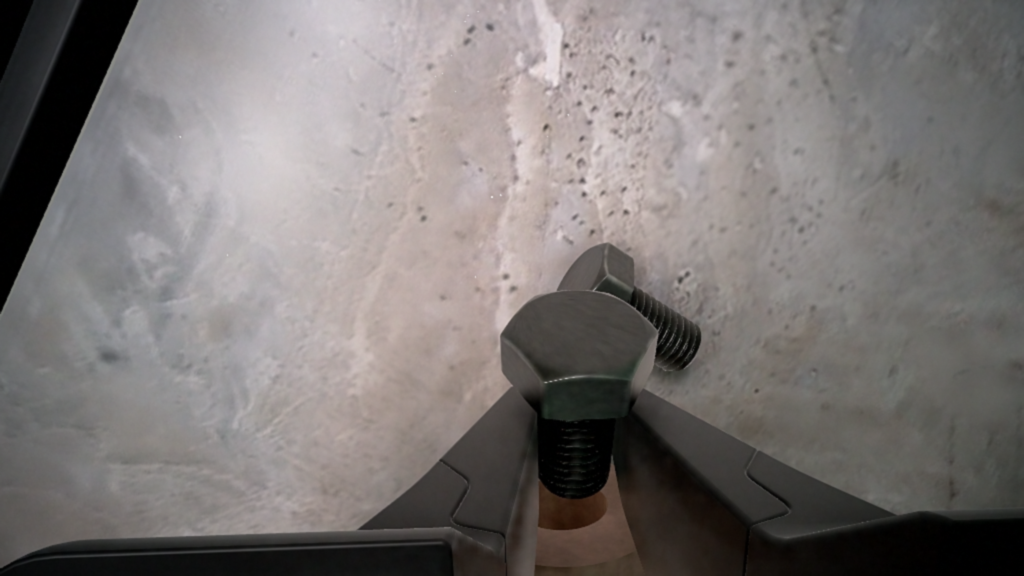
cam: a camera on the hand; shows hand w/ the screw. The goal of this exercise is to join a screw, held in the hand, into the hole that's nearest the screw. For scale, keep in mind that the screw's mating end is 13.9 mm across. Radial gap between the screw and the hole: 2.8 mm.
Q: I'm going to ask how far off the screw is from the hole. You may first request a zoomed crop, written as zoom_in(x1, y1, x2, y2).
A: zoom_in(370, 76, 870, 576)
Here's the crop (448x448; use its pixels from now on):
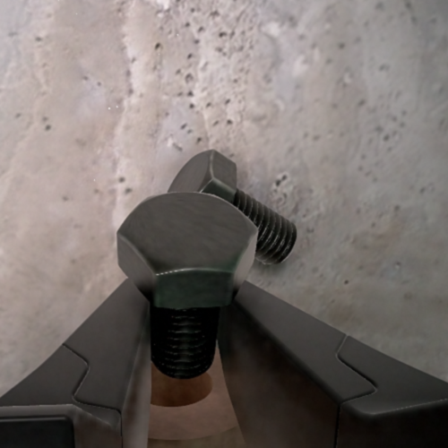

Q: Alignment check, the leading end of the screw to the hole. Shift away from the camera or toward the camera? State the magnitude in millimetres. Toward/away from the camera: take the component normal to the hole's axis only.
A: 10 mm away

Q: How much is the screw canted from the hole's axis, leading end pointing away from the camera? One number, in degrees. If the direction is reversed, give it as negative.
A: 23.3

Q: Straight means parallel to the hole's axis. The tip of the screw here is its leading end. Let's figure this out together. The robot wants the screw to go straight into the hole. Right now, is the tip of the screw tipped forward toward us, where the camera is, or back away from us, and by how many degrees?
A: Back away from us, 23.3 degrees.

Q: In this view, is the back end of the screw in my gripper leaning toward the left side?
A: No

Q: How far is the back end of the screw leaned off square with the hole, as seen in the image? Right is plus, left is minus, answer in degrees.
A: 2.3°

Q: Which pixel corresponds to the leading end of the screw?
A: [181, 354]

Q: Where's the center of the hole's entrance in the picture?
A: [170, 382]

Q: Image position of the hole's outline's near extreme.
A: [169, 407]

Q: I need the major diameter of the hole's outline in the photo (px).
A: 85

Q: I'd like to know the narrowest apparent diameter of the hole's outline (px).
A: 46

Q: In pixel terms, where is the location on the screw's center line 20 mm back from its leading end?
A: [185, 283]

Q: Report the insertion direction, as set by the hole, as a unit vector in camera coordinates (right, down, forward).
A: [0.03, 0.98, 0.19]

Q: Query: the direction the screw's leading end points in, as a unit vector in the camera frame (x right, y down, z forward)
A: [0.02, 0.82, 0.57]

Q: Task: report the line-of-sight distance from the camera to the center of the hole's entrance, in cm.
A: 13.2 cm

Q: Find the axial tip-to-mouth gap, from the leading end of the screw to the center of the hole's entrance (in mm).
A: 12

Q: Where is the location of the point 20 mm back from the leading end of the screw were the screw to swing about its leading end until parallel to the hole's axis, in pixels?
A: [180, 261]

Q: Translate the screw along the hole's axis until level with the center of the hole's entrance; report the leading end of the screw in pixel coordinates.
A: [182, 408]
